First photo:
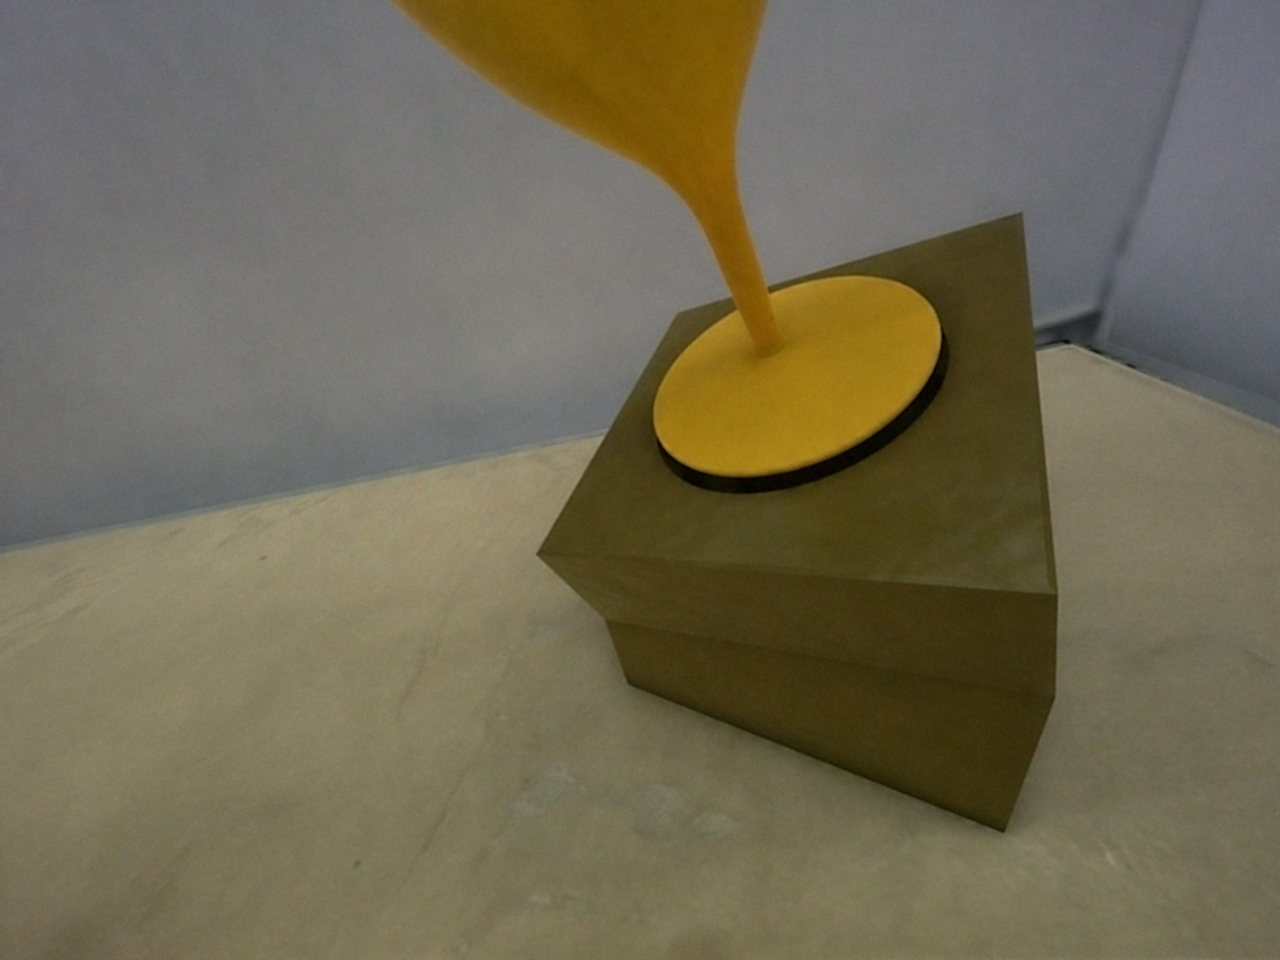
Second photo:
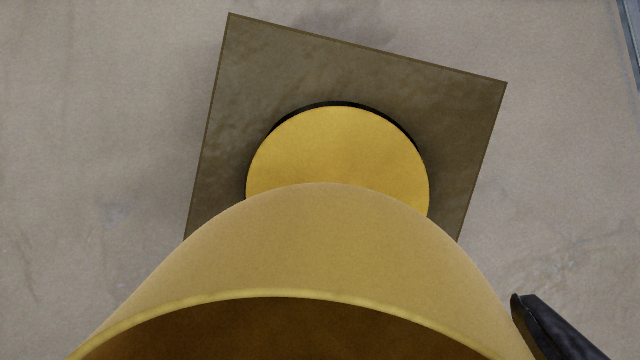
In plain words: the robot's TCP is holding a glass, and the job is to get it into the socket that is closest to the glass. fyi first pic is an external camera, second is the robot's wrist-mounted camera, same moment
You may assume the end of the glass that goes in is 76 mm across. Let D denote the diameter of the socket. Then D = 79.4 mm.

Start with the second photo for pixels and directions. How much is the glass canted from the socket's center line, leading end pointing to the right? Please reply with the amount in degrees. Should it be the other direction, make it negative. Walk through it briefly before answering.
Leading end at [336, 196]
50 mm back along its center line: [333, 241]
If it were straight, that would be at [330, 232]
The difference has a component of 3.6 px to the right
At about 3.0 px/mm, that's 3.6 / 3.0 = 1.2 mm
Its tail end leans asin(1.2 / 50) = 1° that way, so its leading end points to the left
=> -1

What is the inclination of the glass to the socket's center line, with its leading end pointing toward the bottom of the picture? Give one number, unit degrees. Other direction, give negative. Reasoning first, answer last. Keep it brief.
Leading end at [336, 196]
50 mm back along its center line: [333, 241]
If it were straight, that would be at [330, 232]
The difference has a component of 8.5 px toward the bottom of the picture
At about 2.87 px/mm, that's 8.5 / 2.87 = 3.0 mm
Its tail end leans asin(3.0 / 50) = 3° that way, so its leading end points toward the top of the picture
=> -3
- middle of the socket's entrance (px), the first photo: [783, 384]
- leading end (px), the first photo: [779, 371]
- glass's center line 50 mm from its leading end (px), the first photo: [711, 191]
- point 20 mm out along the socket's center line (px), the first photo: [758, 324]
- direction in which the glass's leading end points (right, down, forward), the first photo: [0.47, 0.62, 0.63]
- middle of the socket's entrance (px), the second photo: [336, 194]
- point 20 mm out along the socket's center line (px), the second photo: [333, 206]
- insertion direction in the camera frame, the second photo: [0.07, -0.21, 0.97]
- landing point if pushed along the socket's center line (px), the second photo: [337, 193]
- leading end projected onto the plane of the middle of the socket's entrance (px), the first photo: [784, 383]
